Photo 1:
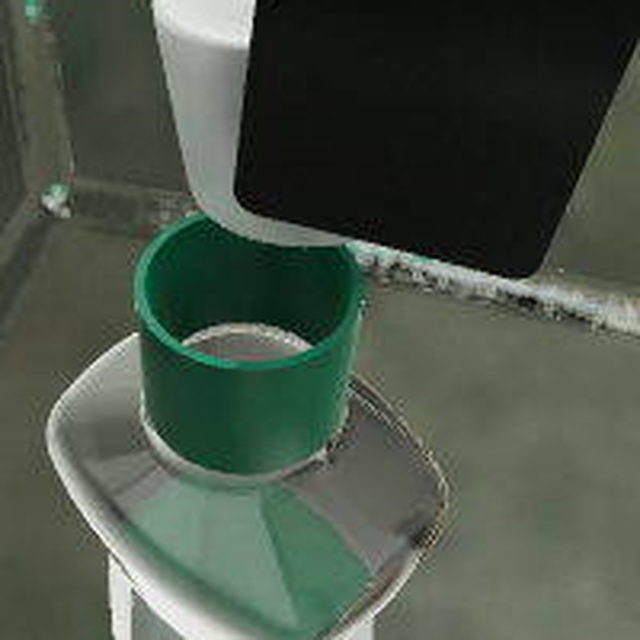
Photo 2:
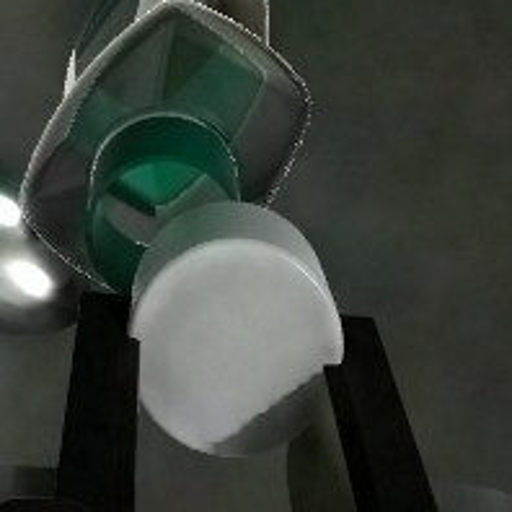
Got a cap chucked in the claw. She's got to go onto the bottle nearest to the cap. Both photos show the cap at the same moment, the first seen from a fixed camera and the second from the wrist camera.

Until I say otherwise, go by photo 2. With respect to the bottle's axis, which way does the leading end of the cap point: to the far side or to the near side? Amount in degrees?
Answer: Far side, 9.7°

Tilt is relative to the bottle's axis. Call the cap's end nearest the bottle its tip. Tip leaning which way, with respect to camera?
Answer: Away from the camera.

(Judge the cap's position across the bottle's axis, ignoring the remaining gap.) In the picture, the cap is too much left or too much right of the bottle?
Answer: Too much right

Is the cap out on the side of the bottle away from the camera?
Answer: Yes

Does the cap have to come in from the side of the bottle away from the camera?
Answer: Yes

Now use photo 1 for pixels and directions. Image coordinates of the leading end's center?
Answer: (322, 156)

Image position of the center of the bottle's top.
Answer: (249, 280)

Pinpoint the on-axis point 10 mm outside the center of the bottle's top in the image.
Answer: (253, 192)

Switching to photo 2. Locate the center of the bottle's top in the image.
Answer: (164, 231)

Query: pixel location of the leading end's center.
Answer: (229, 298)

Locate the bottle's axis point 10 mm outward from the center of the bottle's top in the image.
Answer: (164, 265)

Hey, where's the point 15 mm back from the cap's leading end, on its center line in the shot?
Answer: (233, 339)

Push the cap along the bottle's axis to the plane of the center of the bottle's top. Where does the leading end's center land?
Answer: (225, 267)

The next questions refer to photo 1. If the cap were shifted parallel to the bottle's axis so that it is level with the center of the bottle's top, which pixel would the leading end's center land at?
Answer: (313, 228)
